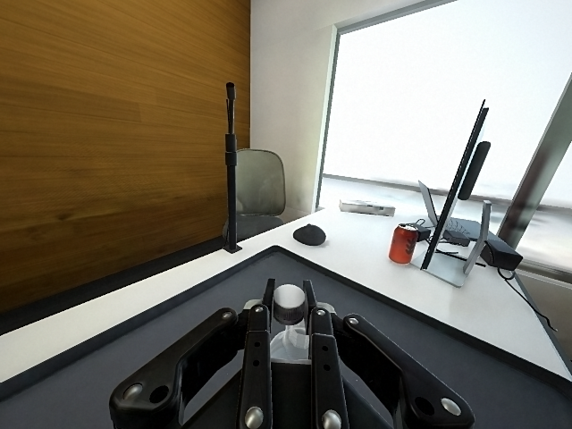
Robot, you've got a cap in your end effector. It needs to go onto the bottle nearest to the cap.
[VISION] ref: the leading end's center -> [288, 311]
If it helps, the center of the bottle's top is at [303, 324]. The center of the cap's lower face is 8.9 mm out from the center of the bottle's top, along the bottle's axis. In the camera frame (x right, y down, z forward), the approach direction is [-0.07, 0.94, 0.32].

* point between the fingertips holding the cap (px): [288, 288]
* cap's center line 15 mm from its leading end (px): [289, 296]
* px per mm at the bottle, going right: 1.3
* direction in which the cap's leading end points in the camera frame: [-0.05, 0.94, 0.34]
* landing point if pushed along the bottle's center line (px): [287, 319]
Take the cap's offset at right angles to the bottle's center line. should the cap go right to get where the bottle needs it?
yes
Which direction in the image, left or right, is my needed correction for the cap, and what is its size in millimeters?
Right, 13 mm
